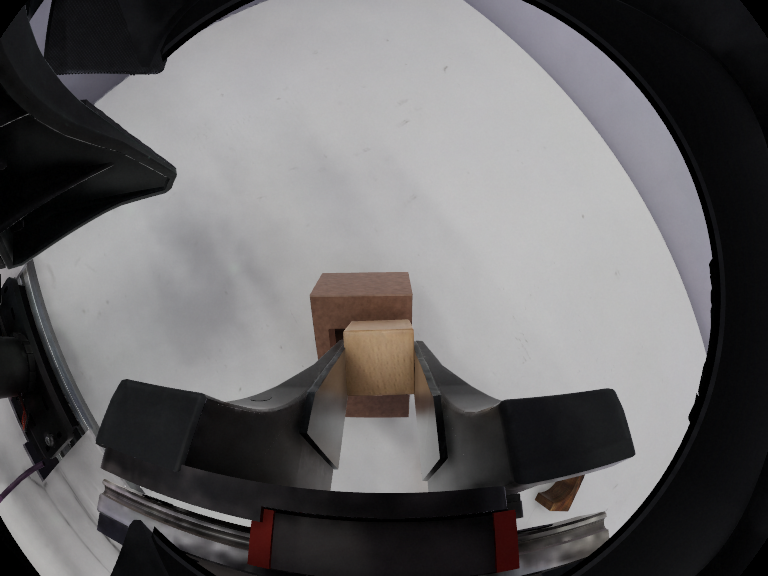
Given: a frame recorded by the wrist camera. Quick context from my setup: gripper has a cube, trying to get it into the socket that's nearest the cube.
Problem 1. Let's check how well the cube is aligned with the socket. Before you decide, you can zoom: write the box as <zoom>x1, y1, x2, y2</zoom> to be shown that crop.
<zoom>290, 260, 460, 430</zoom>
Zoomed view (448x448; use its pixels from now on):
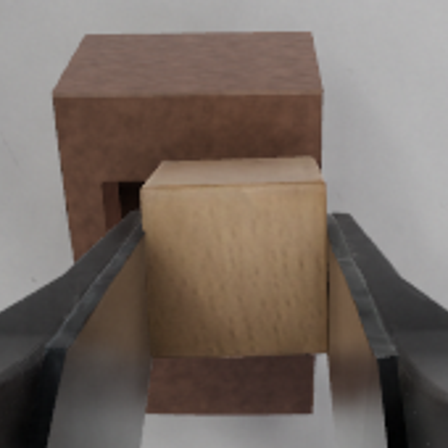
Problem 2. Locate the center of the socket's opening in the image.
[180, 244]
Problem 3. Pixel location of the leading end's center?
[240, 232]
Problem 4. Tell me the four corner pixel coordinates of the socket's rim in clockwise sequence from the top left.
[100, 181], [253, 180], [254, 302], [114, 301]
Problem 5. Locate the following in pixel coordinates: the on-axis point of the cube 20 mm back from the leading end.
[237, 258]
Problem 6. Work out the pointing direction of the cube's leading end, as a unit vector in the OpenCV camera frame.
[0.02, -0.04, 1.00]
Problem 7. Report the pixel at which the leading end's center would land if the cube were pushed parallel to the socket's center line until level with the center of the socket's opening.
[241, 204]
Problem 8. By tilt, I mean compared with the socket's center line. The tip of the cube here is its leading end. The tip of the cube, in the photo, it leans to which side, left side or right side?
right
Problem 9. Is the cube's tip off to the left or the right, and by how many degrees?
The right, 2°
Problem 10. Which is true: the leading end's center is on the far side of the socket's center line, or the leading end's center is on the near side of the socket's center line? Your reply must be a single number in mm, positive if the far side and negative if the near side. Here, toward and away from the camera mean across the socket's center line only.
-12
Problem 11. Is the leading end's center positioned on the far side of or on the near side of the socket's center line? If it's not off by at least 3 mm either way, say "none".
Near side
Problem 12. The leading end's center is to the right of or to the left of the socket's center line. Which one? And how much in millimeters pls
12 mm right
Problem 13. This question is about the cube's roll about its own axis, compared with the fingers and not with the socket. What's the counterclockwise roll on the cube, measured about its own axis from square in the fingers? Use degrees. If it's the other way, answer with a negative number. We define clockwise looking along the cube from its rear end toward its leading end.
1
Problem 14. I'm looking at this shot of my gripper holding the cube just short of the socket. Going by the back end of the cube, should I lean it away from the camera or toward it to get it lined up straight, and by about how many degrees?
Away from the camera, 19°
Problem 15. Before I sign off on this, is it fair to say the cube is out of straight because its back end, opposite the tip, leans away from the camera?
No
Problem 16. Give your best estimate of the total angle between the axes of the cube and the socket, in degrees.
20
